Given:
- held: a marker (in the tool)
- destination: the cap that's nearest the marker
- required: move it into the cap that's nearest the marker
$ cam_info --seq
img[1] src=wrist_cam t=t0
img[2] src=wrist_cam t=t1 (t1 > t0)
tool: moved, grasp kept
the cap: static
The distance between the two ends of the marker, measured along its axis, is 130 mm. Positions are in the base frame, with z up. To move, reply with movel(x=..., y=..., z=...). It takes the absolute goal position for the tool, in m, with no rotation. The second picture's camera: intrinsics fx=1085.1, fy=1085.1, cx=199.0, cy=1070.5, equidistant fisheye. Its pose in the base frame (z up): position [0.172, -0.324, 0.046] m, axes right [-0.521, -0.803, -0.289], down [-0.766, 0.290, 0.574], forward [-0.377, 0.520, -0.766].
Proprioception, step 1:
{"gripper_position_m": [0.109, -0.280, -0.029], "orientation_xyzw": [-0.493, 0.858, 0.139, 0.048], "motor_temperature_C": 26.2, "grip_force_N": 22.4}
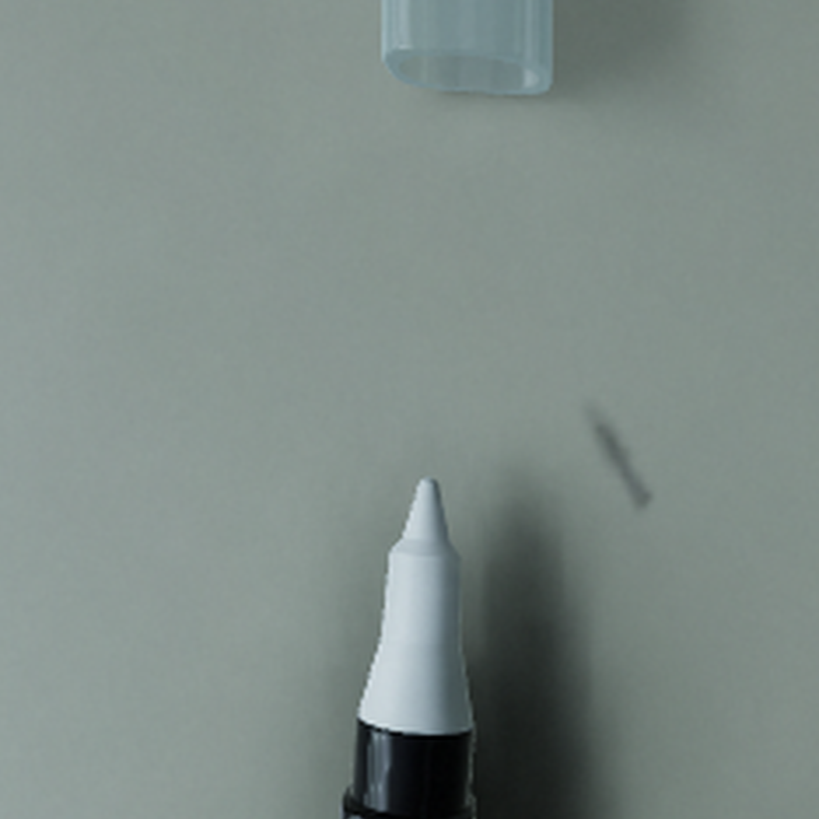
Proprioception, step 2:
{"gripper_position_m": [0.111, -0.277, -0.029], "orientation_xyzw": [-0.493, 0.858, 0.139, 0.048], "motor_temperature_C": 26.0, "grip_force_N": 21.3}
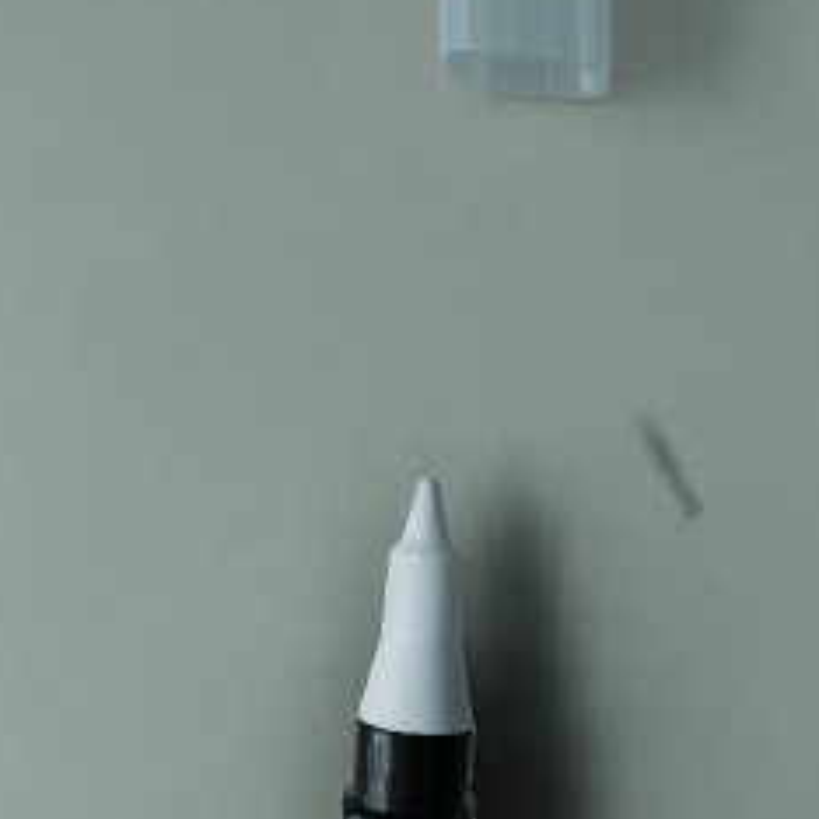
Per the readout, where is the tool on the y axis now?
-0.277
